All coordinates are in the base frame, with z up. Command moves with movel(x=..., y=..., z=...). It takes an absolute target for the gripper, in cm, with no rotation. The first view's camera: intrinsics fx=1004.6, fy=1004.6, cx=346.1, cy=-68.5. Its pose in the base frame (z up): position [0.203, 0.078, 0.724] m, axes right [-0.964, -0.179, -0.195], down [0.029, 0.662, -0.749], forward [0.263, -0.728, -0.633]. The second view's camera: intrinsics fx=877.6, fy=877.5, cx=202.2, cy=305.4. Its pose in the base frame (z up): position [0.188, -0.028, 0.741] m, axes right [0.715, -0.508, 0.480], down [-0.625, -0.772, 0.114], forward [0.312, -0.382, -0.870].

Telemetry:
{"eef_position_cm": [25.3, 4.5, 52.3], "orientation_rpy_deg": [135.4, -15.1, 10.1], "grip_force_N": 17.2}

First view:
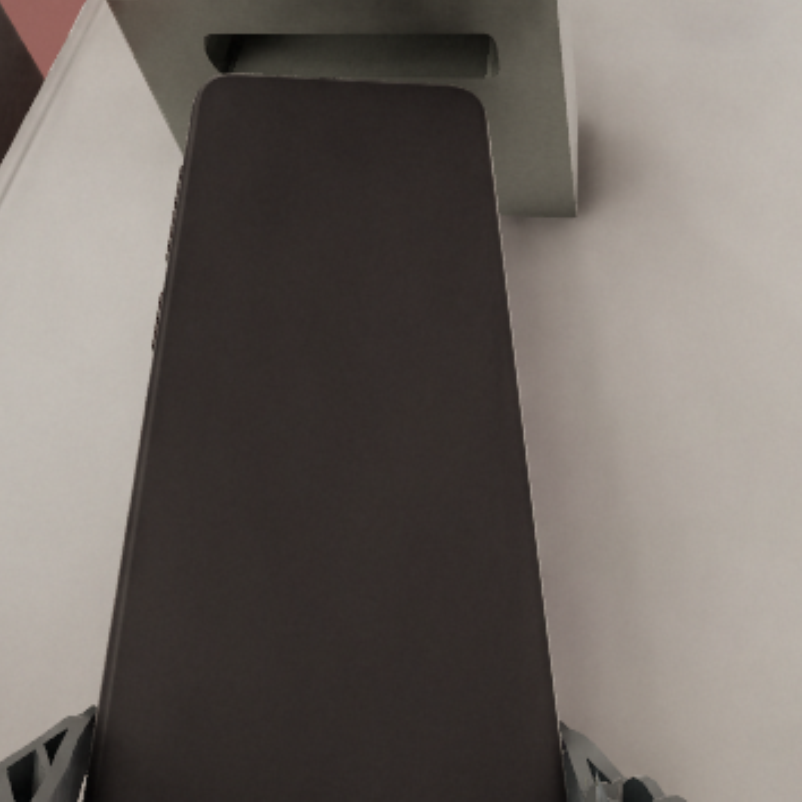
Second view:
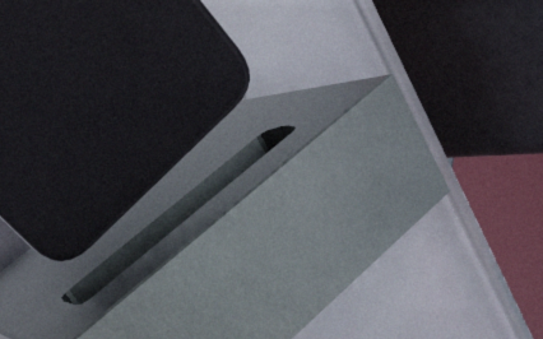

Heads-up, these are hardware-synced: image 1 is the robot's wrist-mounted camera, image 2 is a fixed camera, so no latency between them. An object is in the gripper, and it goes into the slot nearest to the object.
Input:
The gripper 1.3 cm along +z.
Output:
movel(x=25.3, y=4.5, z=53.6)

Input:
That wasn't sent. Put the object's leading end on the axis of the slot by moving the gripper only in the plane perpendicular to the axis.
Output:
movel(x=25.3, y=4.5, z=52.3)
